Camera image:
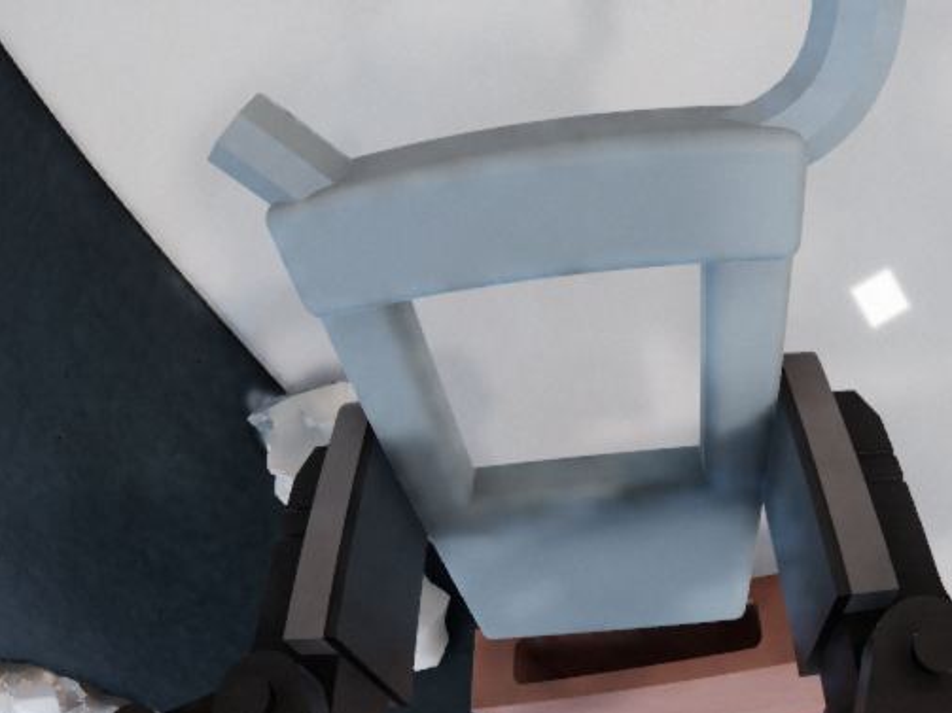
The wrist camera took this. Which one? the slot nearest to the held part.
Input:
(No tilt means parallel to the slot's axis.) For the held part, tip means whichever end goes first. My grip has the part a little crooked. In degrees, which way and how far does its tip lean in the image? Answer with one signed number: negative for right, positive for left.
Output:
14°
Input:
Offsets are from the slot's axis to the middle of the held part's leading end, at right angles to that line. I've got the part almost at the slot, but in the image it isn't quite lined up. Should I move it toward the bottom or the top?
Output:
bottom
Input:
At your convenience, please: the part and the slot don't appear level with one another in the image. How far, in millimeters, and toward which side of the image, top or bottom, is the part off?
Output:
Toward the top, 2.1 mm
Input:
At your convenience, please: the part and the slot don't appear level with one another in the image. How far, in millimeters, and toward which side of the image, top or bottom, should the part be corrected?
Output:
Toward the bottom, 2.1 mm
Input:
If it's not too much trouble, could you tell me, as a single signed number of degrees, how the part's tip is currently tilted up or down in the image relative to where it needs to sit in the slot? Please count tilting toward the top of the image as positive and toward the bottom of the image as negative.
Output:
-3°
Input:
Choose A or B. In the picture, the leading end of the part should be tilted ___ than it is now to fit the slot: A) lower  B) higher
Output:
B
